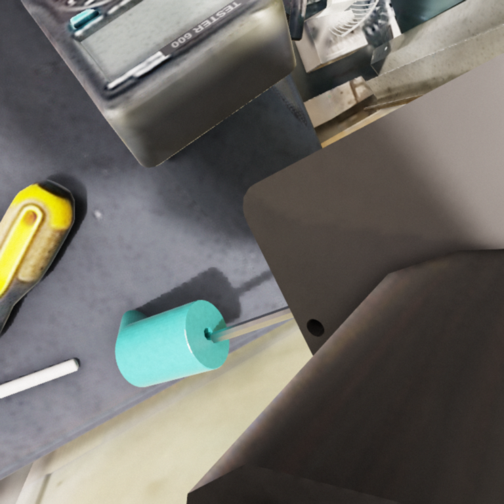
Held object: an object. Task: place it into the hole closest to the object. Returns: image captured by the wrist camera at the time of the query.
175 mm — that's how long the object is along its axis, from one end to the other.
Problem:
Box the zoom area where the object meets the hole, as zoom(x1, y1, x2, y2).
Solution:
zoom(180, 290, 280, 390)
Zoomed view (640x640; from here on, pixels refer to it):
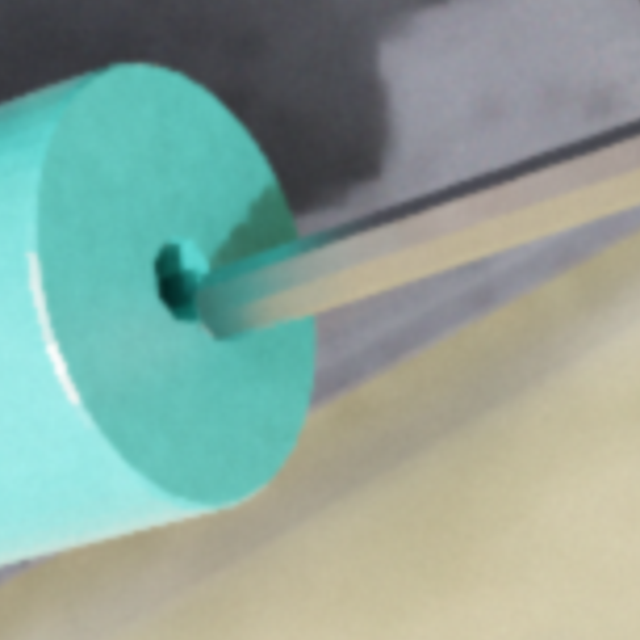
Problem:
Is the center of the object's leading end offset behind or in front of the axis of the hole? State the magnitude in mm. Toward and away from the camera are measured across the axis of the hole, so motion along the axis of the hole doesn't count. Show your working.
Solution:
Leading end at [208, 310], hole at [183, 279]
Gap along the axis ≈ 0.1 mm
Pushed straight in, it lands at [207, 310]
Its miss has a component of 14.5 px away from the viewer
Scale that way ≈ 8.47 px/mm
Offset = 14.5 / 8.47 = 1.7 mm
Final answer: behind, 1.7 mm
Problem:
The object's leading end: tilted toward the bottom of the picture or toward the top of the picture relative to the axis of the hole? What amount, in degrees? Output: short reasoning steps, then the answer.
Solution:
Leading end at [208, 310]
20 mm back along its center line: [445, 227]
If it were straight, that would be at [442, 241]
The difference has a component of 12.4 px toward the top of the picture
At about 15.16 px/mm, that's 12.4 / 15.16 = 0.8 mm
Its back end leans asin(0.8 / 20) = 2° that way, so its leading end points toward the bottom of the picture
Final answer: down, 2 degrees
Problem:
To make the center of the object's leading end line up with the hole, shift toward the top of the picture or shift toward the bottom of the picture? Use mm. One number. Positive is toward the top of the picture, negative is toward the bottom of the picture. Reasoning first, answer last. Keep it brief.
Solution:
Leading end at [208, 310], hole at [183, 279]
Gap along the axis ≈ 0.1 mm
Pushed straight in, it lands at [207, 310]
Its miss has a component of 36.9 px toward the bottom of the picture
Scale that way ≈ 14.51 px/mm
Offset = 36.9 / 14.51 = 2.5 mm
Final answer: 2.5
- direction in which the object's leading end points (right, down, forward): [-0.83, 0.36, 0.42]
